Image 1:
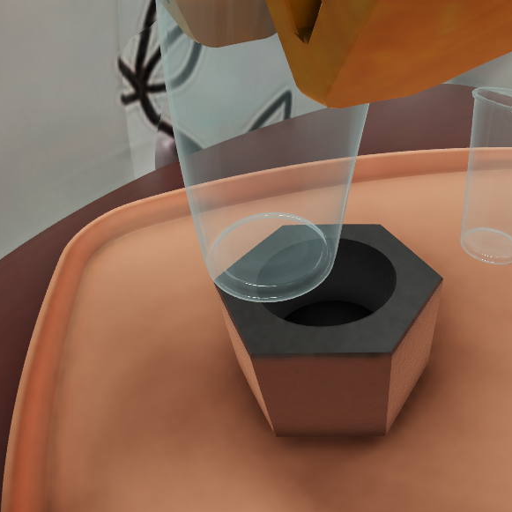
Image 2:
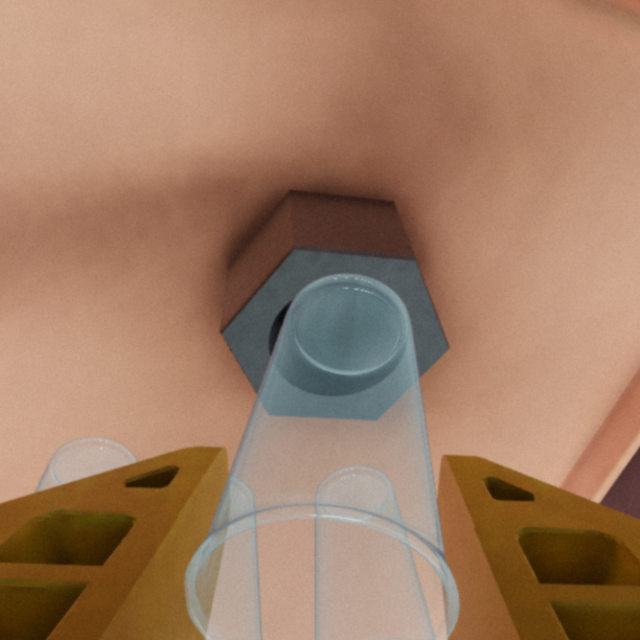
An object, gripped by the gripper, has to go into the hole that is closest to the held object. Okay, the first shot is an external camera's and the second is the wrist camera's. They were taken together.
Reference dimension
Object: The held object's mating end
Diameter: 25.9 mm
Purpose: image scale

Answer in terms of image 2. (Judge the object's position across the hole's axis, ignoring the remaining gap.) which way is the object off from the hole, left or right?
right

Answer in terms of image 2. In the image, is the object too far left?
No

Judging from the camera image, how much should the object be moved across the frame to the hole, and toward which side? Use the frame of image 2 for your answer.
2 mm toward the left

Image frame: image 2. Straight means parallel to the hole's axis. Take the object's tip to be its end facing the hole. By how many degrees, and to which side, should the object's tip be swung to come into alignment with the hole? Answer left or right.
9 degrees, left

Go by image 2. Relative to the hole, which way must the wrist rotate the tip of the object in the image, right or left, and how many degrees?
Left, 9 degrees

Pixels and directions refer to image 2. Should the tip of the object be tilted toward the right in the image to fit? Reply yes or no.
no

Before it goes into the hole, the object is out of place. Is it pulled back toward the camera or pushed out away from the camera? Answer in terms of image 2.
Pulled back

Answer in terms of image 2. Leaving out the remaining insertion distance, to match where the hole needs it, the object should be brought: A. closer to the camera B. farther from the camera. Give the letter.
B
